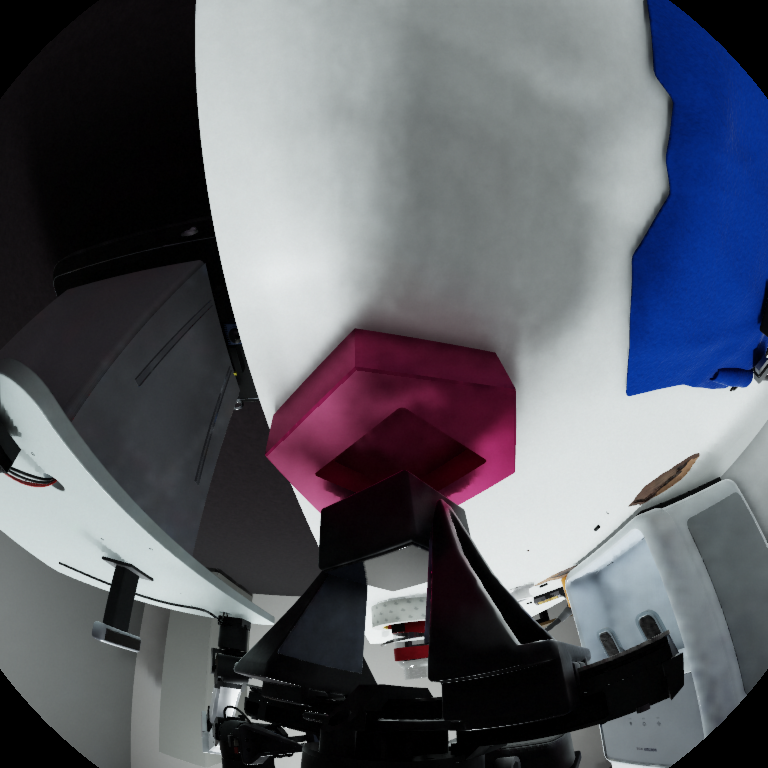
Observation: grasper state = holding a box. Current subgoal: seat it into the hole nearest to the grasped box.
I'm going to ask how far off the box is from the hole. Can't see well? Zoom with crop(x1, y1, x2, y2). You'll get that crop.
crop(260, 300, 600, 640)
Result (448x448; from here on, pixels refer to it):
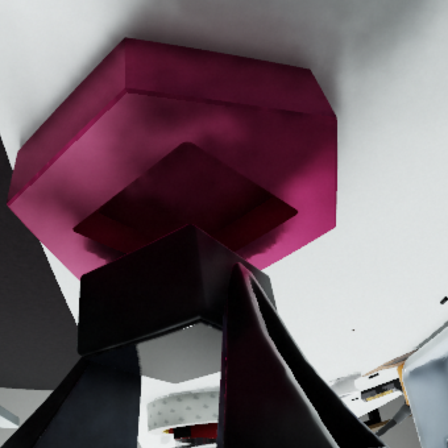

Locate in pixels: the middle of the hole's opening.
(188, 223)

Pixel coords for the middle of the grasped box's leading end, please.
(178, 277)

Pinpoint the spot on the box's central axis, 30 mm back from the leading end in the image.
(185, 356)

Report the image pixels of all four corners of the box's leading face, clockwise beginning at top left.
(78, 274), (191, 219), (270, 274), (168, 316)

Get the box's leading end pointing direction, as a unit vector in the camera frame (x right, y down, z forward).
[-0.06, -0.63, 0.77]

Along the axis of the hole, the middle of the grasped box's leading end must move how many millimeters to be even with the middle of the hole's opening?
8 mm

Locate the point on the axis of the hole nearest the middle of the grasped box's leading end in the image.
(190, 244)

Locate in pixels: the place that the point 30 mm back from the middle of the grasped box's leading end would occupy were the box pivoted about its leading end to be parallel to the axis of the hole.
(186, 357)

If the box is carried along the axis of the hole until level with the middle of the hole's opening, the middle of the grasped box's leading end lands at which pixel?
(175, 257)

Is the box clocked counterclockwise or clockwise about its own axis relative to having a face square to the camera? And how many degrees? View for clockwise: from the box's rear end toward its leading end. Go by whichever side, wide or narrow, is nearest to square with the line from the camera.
Counterclockwise, 35 degrees

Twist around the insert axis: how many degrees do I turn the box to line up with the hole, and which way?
8°, counterclockwise

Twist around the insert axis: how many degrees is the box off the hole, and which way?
8°, clockwise

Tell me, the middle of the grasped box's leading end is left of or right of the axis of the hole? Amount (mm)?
Left, 5 mm

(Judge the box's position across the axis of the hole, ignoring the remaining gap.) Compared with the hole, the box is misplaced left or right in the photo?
Left

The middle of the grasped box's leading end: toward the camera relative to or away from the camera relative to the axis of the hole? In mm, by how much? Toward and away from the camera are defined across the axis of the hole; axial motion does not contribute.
Away, 21 mm
